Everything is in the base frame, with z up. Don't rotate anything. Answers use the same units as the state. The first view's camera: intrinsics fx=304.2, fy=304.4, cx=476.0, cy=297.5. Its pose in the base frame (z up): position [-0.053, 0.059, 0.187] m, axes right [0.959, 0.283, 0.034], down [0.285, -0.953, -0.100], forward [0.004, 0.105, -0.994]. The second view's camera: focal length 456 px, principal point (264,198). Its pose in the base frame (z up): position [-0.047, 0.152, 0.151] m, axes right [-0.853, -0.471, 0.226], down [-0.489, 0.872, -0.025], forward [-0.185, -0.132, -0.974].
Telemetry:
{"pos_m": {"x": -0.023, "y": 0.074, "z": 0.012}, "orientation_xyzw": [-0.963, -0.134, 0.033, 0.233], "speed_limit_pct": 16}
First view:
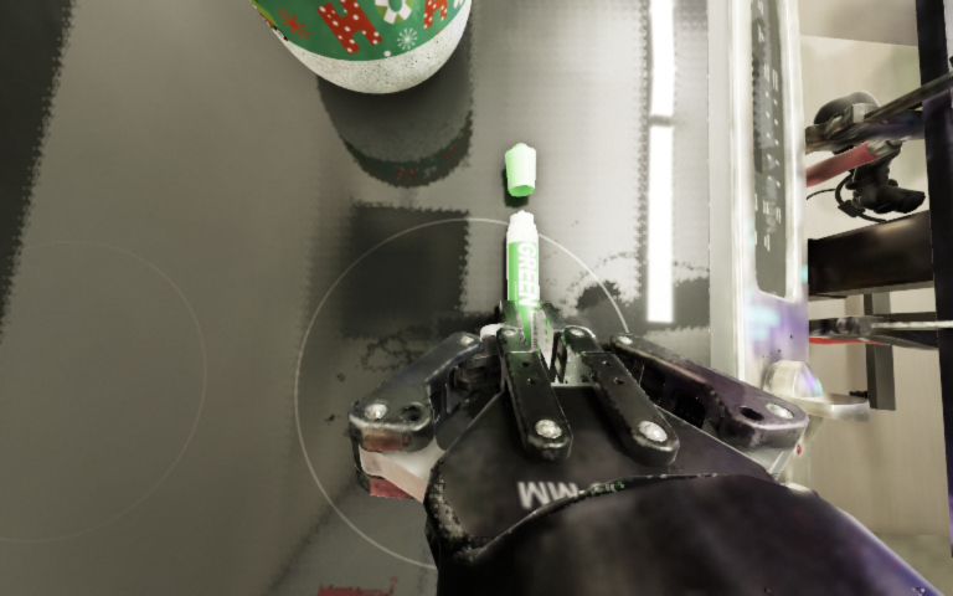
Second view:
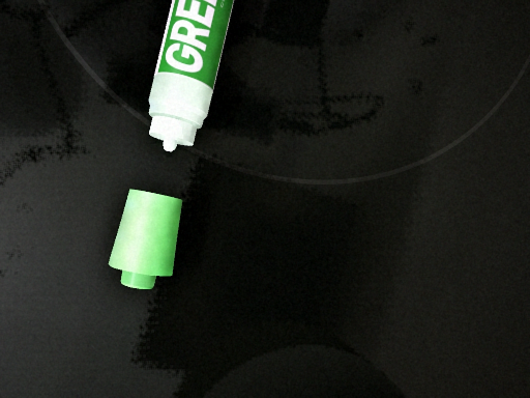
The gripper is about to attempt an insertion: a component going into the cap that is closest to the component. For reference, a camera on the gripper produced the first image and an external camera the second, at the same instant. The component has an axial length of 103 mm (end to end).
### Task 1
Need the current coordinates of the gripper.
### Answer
{"x": -0.023, "y": 0.074, "z": 0.012}
